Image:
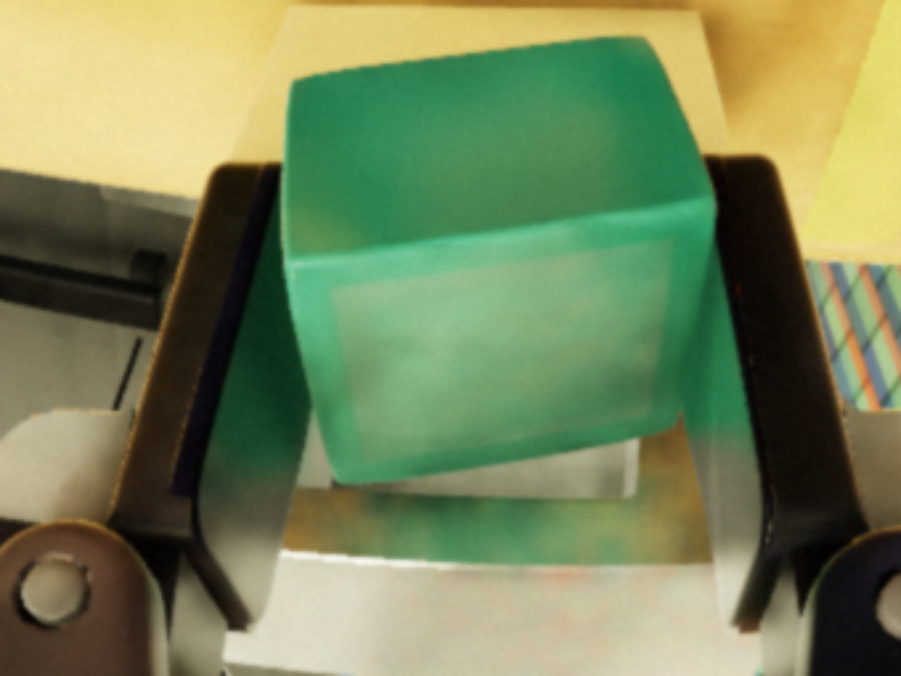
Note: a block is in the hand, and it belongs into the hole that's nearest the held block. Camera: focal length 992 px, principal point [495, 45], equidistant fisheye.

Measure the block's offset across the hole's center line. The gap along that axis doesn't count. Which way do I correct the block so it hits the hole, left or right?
left
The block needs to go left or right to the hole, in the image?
Left
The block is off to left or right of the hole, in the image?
Right
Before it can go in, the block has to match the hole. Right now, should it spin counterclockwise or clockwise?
clockwise
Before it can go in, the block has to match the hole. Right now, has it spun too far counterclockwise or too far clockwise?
counterclockwise
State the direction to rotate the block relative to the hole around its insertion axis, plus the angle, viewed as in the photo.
clockwise, 14°
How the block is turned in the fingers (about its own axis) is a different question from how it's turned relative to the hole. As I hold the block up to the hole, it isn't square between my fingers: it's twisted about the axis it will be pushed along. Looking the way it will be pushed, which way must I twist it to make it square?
Clockwise
